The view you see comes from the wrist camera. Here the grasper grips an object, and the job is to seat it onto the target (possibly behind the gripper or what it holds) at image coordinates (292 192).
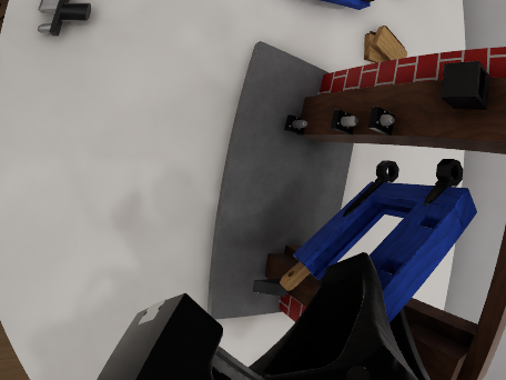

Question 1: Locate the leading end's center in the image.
[340, 224]

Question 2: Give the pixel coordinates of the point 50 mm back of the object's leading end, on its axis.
[387, 240]

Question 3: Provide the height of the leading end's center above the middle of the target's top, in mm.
59.1 mm

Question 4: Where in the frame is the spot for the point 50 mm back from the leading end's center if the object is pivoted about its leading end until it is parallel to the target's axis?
[401, 245]

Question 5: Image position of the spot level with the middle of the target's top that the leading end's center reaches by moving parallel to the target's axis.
[291, 208]

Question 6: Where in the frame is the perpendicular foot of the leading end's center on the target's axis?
[341, 205]

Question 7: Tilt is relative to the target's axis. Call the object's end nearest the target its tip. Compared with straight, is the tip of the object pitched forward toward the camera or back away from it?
The tip is pitched back away from the camera.

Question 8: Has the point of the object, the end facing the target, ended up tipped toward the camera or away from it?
Away from it

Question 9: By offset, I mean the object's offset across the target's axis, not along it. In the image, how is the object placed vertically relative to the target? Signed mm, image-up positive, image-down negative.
-12.2 mm

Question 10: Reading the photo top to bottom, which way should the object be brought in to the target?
Toward the top

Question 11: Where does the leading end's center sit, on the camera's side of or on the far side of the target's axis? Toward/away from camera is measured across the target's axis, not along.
Far side

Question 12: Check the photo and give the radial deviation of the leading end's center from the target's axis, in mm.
12.9 mm
